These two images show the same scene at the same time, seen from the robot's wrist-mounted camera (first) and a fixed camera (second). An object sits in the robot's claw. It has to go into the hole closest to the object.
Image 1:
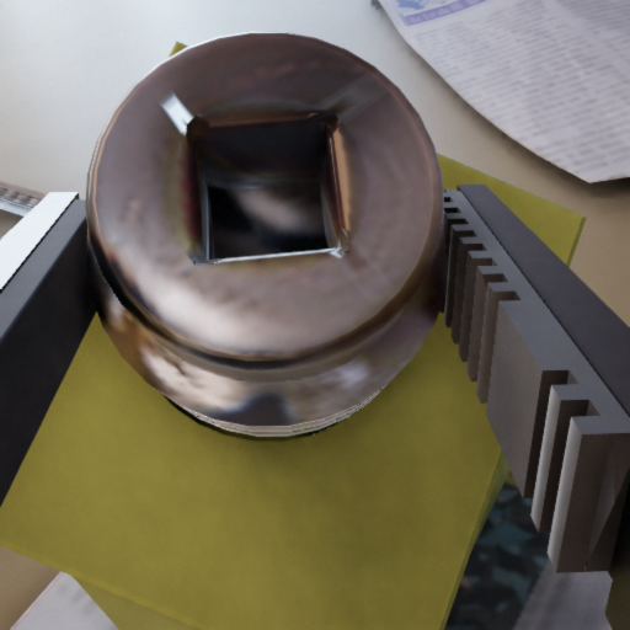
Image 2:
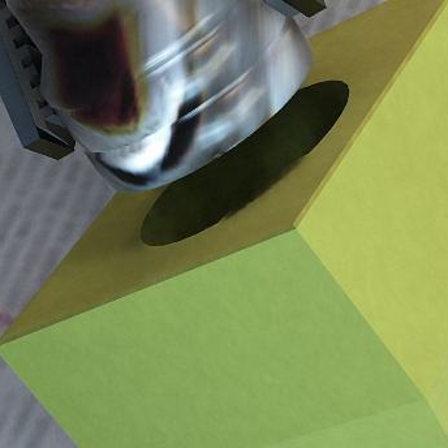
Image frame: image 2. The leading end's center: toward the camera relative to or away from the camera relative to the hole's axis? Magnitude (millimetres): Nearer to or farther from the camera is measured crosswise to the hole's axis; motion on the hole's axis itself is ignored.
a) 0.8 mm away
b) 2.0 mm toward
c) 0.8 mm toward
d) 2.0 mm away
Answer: a
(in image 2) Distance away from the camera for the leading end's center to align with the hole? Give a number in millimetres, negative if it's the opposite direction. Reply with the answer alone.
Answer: -0.8
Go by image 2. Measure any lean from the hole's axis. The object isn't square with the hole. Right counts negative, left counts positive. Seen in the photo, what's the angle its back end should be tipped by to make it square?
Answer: 3°
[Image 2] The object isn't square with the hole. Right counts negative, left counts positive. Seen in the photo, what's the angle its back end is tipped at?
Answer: -3°
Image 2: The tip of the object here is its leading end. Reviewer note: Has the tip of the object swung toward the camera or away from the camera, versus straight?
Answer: The tip has swung 3° away from the camera.
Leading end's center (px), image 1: [273, 287]
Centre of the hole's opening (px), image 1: [270, 296]
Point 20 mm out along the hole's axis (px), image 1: [275, 263]
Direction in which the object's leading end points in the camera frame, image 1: [-0.03, 0.22, 0.98]
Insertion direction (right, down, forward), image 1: [-0.10, 0.19, 0.98]
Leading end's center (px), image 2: [211, 118]
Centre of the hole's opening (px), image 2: [243, 161]
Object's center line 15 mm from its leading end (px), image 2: [164, 49]
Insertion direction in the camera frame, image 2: [0.57, 0.75, 0.32]
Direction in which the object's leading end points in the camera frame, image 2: [0.52, 0.77, 0.36]
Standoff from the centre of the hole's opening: 9.3 mm
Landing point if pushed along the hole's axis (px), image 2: [243, 159]
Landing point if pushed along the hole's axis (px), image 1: [271, 301]
